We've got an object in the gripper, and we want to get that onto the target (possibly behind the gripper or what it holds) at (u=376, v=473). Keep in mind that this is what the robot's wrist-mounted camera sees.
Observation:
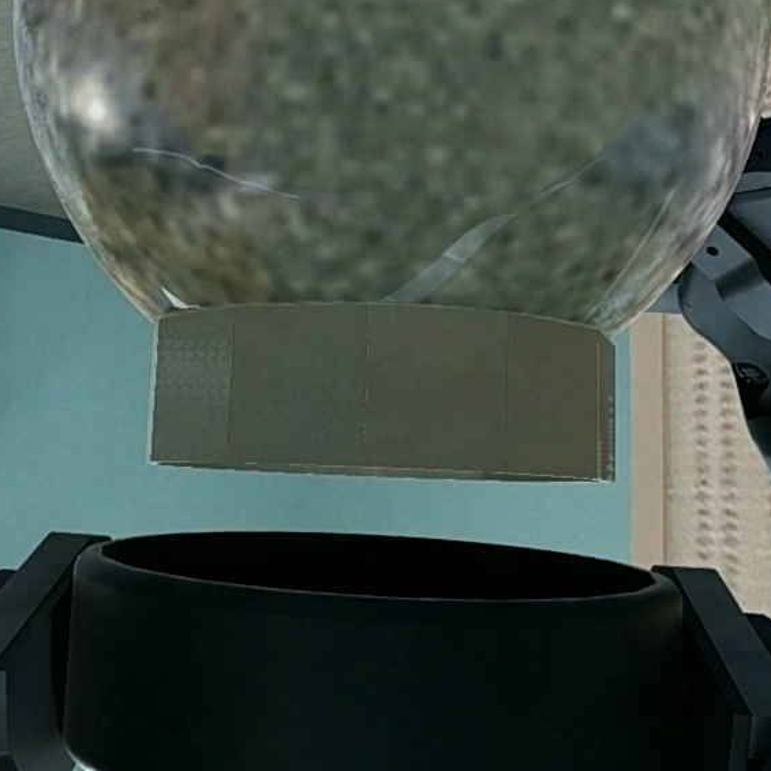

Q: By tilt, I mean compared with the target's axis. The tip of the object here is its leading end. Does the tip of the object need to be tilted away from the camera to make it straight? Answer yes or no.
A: yes
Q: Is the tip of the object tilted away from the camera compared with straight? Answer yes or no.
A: no
